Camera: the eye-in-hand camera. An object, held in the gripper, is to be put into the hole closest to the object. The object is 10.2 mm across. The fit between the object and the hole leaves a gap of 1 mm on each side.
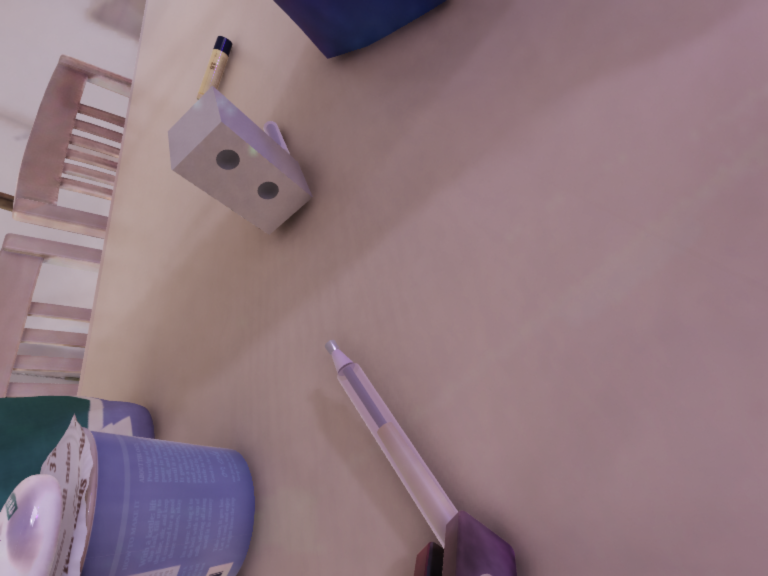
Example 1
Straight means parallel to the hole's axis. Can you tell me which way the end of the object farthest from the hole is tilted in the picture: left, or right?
Right
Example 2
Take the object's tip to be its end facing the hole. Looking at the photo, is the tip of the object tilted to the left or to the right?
To the left.
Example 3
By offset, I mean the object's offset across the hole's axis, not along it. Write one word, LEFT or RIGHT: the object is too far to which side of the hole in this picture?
RIGHT
